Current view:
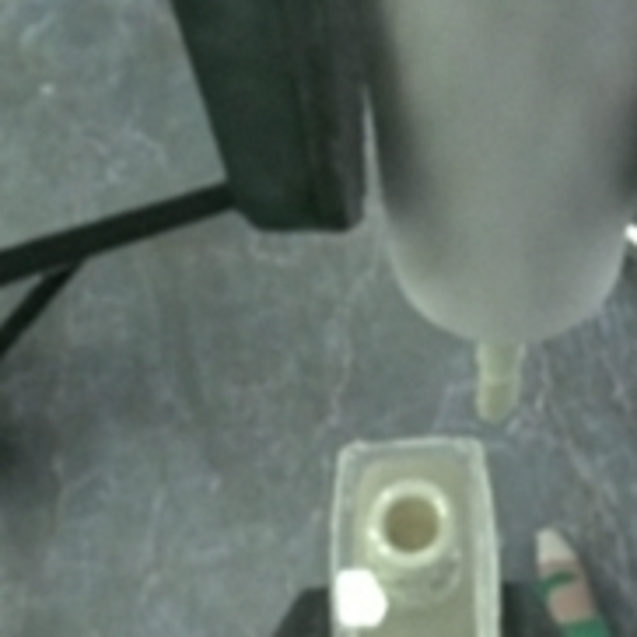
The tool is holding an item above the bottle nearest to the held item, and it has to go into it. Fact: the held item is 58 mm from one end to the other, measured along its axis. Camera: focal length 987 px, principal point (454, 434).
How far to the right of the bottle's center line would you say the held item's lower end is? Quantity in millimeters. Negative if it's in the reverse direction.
+9

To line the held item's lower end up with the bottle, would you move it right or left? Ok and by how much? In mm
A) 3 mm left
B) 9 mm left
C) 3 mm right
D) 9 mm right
B

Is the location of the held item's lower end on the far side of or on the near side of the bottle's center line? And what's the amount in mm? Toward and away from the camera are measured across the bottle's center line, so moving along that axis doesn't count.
far side, 2 mm

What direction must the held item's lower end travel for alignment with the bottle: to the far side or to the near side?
near side

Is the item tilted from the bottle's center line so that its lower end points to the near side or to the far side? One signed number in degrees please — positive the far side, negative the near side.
0

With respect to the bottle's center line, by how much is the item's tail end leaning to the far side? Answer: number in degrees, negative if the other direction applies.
0

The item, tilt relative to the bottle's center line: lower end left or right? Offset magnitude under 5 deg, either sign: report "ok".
ok

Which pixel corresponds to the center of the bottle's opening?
(412, 523)

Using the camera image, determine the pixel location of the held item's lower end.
(497, 411)

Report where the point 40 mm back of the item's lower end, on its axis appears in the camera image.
(512, 108)

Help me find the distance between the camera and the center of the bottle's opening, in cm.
11.5 cm

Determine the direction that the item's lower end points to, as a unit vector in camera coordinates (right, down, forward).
[0.02, 0.39, 0.92]

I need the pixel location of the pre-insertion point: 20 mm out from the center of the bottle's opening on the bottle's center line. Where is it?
(405, 460)

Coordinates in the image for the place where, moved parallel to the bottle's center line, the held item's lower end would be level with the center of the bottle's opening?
(487, 506)

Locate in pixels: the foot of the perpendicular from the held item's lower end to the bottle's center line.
(402, 432)
